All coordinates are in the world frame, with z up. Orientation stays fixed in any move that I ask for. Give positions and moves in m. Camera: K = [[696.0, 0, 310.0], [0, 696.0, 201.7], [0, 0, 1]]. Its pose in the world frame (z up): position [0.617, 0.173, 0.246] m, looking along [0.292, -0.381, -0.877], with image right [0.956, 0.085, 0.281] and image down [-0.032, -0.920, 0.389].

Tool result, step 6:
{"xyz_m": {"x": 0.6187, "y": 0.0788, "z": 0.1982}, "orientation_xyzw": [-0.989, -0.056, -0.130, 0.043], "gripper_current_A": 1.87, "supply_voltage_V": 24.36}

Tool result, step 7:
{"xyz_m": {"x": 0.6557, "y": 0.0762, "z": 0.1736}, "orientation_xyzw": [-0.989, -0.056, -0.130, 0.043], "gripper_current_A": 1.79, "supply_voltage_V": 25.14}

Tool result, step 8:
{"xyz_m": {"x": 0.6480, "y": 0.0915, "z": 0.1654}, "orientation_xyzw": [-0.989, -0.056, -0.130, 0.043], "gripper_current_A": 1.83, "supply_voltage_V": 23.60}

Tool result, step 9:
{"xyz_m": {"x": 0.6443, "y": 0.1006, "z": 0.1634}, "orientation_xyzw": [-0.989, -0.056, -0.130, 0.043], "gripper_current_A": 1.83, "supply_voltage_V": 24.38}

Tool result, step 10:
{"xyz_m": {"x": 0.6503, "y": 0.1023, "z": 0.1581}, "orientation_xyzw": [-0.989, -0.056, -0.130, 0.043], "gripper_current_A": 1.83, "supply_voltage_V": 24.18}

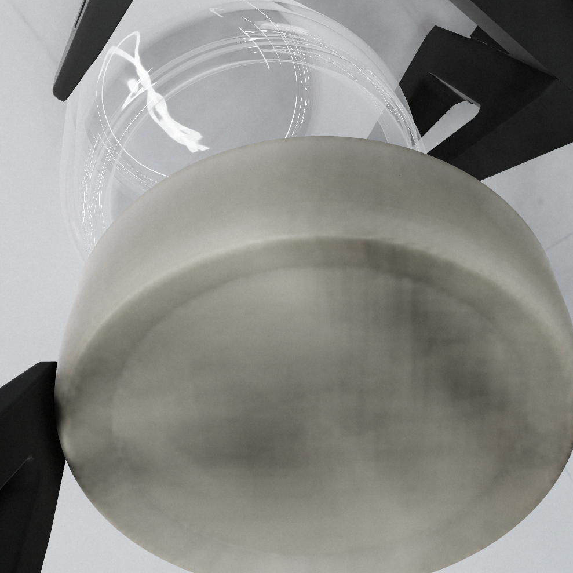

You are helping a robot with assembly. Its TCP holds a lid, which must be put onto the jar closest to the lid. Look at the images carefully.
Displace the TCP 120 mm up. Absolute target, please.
{"x": 0.6503, "y": 0.1023, "z": 0.2781}
